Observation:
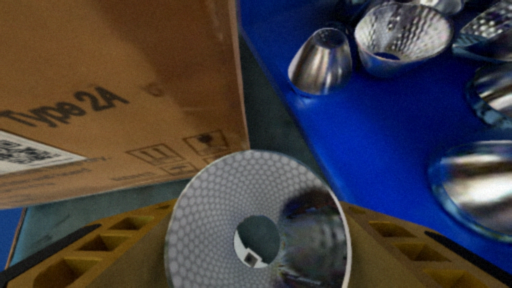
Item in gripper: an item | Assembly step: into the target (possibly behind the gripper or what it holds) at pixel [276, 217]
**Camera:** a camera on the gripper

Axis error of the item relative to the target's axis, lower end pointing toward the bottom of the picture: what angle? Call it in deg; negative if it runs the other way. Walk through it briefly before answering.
Lower end at (257, 239)
30 mm back along its center line: (257, 231)
If it were straight, that would be at (253, 243)
The difference has a component of 12.1 px toward the top of the picture
At about 2.33 px/mm, that's 12.1 / 2.33 = 5.2 mm
Its top leans asin(5.2 / 30) = 10° that way, so its lower end points toward the bottom of the picture
Final answer: 10
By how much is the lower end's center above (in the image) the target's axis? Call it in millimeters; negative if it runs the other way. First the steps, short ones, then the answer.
Lower end at (257, 239), target at (276, 217)
Gap along the axis ≈ 38.3 mm
Pushed straight in, it lands at (259, 237)
Its miss has a component of 20.1 px toward the bottom of the picture
Scale that way ≈ 1.33 px/mm
Offset = 20.1 / 1.33 = 15.1 mm
Final answer: -15.1
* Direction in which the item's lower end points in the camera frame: [0.00, 0.58, 0.82]
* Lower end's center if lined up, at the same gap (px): (278, 213)
